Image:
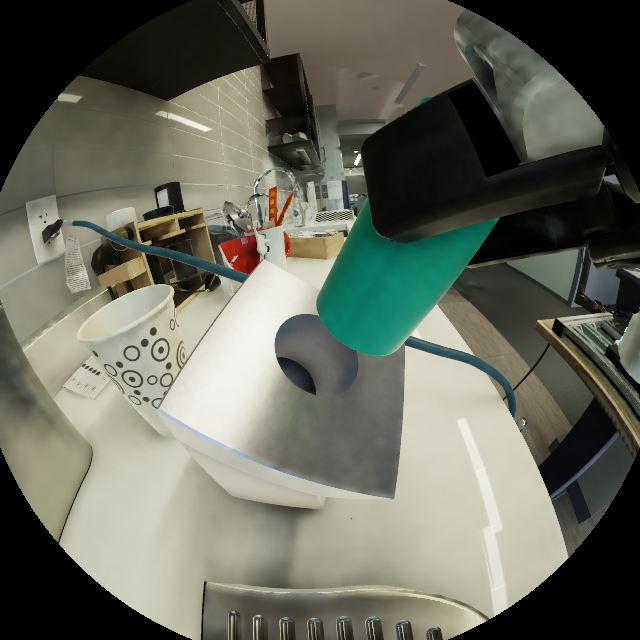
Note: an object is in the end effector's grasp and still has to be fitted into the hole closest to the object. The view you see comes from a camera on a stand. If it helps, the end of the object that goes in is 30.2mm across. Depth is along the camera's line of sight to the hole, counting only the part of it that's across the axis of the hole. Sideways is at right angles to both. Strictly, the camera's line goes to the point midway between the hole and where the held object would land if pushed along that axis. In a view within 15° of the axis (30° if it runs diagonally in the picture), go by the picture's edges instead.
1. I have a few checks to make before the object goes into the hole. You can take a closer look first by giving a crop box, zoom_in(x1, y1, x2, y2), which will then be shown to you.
zoom_in(230, 230, 450, 450)
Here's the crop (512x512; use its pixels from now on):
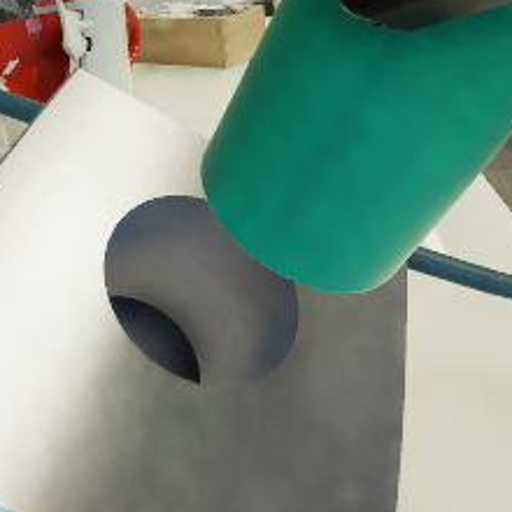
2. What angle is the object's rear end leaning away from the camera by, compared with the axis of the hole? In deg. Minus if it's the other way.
3
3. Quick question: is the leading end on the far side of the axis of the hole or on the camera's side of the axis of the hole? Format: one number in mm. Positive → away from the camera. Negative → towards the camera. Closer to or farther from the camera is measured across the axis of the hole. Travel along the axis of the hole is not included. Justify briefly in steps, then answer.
Leading end at [304, 204], hole at [208, 283]
Gap along the axis ≈ 18.9 mm
Pushed straight in, it lands at [235, 274]
Its miss has a component of 26.0 px away from the camera
Scale that way ≈ 4.93 px/mm
Offset = 26.0 / 4.93 = 5.3 mm
Answer: 5.3
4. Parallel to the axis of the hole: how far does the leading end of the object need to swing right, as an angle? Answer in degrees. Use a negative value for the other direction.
-9
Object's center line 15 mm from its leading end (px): [361, 116]
